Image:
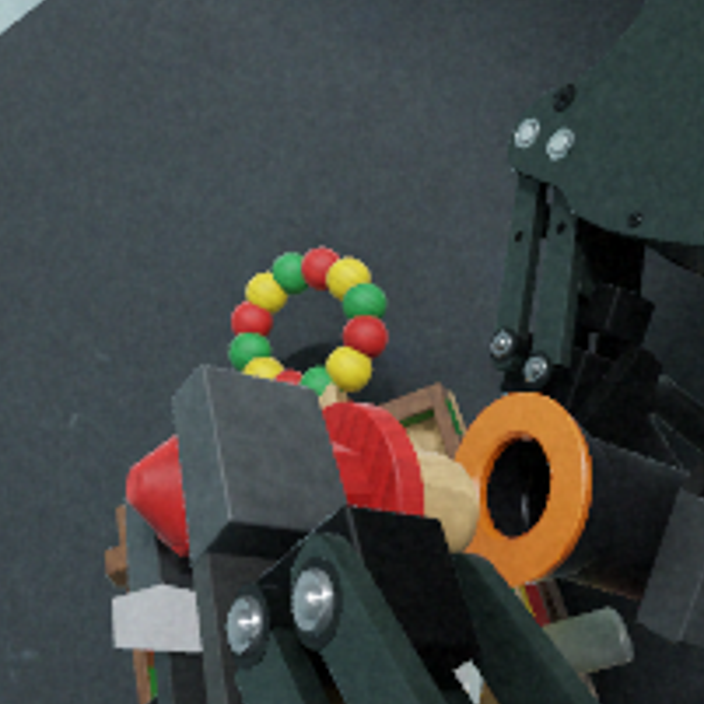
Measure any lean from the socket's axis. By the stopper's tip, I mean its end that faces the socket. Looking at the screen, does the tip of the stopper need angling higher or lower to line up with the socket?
Lower

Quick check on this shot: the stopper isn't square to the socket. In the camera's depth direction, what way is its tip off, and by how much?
Away from the camera, 5°

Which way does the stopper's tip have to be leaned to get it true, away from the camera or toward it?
Toward

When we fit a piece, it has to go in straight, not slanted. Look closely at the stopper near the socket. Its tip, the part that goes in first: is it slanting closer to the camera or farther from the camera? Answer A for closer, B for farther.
B

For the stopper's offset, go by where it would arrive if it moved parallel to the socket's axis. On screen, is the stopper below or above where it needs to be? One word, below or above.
below

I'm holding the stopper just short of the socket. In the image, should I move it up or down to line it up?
up

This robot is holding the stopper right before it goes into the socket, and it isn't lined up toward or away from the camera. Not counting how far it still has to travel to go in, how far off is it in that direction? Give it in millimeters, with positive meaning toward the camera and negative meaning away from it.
+6.1 mm
